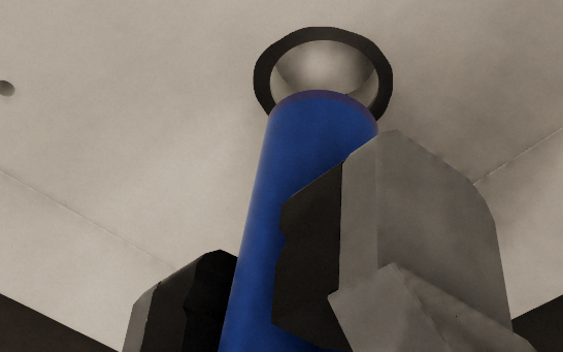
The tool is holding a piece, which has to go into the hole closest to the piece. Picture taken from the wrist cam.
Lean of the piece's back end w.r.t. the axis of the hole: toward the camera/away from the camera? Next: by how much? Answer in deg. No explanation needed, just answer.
3° away

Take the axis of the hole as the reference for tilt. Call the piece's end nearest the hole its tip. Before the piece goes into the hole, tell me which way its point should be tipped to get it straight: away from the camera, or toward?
Away

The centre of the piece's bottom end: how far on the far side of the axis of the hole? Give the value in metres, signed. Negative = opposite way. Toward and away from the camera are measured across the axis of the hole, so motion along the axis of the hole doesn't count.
-0.0015

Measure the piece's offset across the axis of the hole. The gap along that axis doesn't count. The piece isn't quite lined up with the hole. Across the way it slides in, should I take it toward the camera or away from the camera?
away

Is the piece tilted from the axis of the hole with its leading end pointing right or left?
Right
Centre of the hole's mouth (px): (324, 85)
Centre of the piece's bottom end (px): (322, 130)
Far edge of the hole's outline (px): (322, 127)
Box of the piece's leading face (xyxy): [267, 87, 379, 169]
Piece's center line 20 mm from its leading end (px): (307, 240)
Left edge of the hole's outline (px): (269, 84)
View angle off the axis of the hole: 37°
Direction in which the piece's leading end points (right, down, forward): [0.14, -0.69, 0.71]
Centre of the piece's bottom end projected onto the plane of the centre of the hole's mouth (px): (324, 78)
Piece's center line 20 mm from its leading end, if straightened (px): (318, 236)
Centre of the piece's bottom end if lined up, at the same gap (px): (321, 138)
